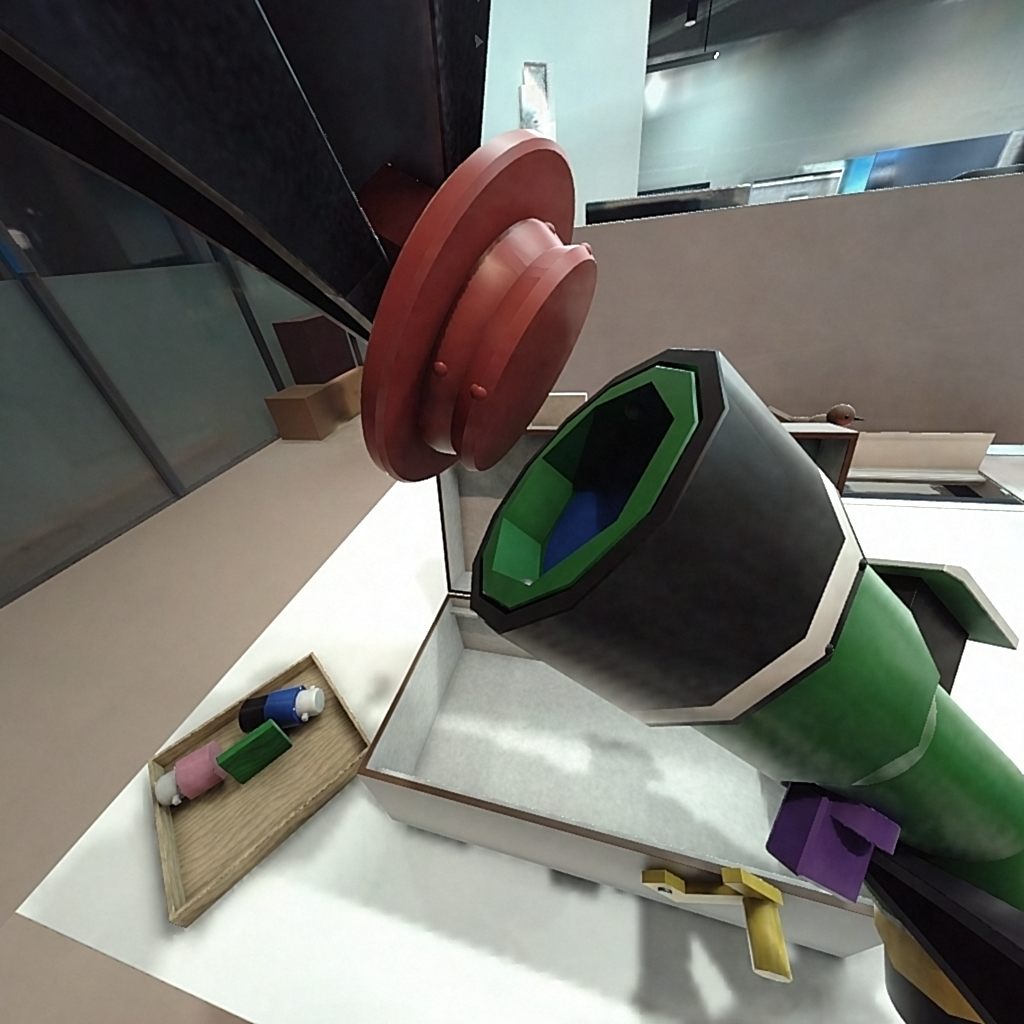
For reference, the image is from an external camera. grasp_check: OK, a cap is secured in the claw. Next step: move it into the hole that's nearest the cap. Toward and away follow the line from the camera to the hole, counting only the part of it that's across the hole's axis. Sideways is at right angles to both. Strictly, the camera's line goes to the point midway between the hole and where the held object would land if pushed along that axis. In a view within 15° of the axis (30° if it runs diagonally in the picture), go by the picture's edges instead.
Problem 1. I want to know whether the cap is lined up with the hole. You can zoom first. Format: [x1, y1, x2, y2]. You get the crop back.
[290, 130, 880, 720]
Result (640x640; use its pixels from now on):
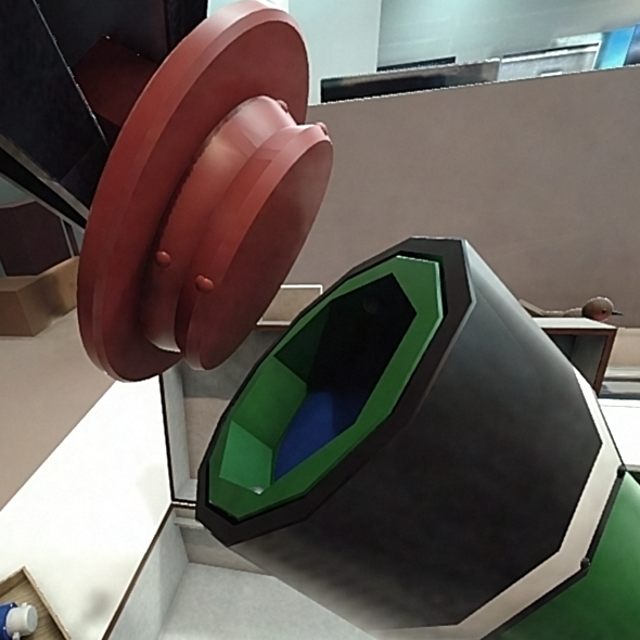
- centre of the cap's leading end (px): (267, 269)
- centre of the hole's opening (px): (301, 379)
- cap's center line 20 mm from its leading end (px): (168, 209)
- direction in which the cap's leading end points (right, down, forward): [0.83, 0.54, -0.10]
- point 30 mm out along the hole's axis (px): (159, 261)
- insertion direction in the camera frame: [0.76, 0.57, 0.31]
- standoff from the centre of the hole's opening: 16.0 mm
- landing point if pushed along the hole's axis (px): (334, 330)

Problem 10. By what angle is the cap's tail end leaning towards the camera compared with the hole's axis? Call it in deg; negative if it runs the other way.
-22

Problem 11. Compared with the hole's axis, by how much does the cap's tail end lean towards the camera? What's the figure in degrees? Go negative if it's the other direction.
-22

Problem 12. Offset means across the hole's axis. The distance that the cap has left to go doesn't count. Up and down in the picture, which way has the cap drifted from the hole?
Up

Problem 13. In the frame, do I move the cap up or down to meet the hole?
down

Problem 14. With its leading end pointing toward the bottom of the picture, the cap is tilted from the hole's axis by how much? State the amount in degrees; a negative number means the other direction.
-9
